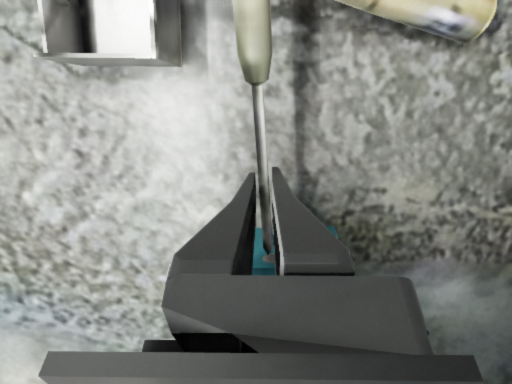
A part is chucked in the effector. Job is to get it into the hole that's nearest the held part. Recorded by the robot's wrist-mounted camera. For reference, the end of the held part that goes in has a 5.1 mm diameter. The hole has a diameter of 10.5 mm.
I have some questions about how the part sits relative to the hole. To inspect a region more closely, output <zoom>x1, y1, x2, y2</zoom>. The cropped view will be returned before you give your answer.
<zoom>210, 180, 310, 280</zoom>
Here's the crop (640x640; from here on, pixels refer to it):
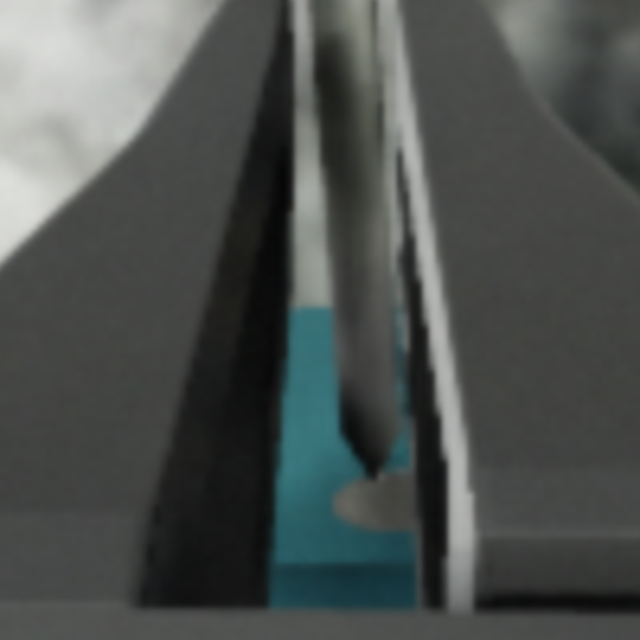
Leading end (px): [374, 476]
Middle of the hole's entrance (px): [404, 499]
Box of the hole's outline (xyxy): [340, 473, 468, 527]
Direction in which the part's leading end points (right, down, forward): [0.07, 0.87, 0.50]
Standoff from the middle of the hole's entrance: 2.1 mm

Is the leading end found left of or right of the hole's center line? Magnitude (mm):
Left, 2.3 mm

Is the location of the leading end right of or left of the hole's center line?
Left

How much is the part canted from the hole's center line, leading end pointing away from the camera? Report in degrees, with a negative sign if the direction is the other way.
+15
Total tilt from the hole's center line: 15 degrees
